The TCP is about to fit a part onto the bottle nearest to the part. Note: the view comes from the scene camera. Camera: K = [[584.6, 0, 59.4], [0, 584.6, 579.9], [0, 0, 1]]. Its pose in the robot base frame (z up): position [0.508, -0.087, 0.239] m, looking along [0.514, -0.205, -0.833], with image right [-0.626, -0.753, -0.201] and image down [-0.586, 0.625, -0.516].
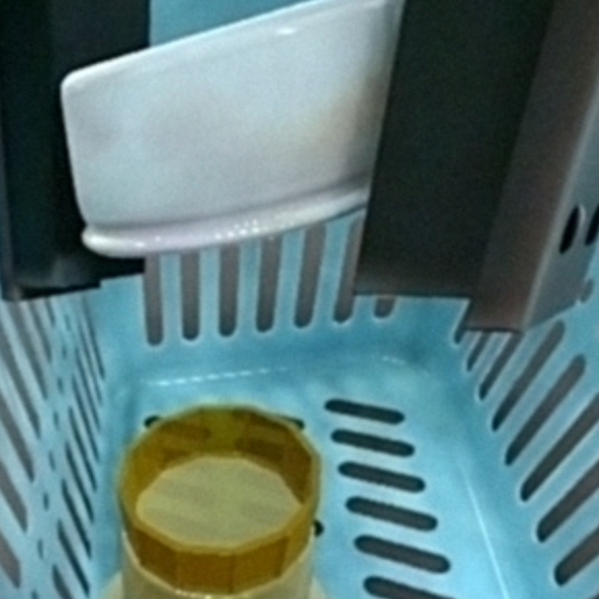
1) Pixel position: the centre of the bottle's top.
(215, 472)
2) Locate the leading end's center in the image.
(235, 207)
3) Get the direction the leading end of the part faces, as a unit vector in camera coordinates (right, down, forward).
[0.22, 0.74, 0.63]
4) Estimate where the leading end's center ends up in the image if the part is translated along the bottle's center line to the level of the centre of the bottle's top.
(225, 413)
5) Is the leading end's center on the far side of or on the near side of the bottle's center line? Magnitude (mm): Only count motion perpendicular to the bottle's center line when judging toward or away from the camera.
Far side, 13.8 mm
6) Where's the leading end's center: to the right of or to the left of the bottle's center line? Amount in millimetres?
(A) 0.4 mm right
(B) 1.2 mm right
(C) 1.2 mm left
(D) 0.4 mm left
B
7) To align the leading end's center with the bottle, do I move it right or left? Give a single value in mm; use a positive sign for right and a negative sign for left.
-1.2
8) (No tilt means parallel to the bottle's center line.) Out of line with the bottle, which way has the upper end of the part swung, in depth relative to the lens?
Away from the lens
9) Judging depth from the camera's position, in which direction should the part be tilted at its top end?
Toward the camera's position
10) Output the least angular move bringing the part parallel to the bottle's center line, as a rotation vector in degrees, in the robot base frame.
[-10, -14, 0]
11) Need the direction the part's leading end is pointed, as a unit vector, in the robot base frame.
[-0.25, 0.17, -0.95]
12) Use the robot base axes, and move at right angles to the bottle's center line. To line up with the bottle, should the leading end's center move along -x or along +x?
-x
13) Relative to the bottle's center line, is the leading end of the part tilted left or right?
Right
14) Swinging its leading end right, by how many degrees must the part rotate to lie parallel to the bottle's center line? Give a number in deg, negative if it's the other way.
-5
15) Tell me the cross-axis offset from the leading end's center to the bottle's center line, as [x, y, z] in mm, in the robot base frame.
[-8.1, 11.3, 0.0]
